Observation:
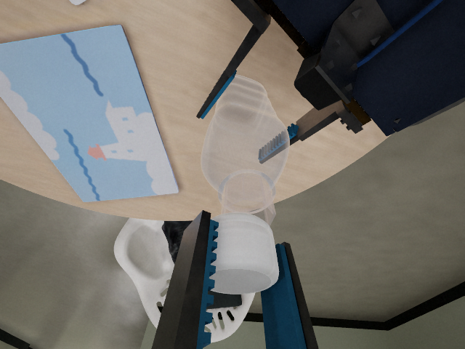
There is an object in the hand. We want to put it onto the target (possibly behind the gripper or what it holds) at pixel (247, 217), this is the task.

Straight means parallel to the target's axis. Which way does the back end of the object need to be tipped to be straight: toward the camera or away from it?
The back end needs to be tipped toward the camera.
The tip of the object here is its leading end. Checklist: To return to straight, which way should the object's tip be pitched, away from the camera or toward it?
The tip should be pitched 6° away from the camera.
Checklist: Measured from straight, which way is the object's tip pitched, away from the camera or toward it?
The tip is pitched 6° toward the camera.
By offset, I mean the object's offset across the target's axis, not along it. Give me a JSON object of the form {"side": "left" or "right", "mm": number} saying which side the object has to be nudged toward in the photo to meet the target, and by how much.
{"side": "right", "mm": 5.9}
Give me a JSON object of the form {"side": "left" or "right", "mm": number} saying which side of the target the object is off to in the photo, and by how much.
{"side": "left", "mm": 5.9}
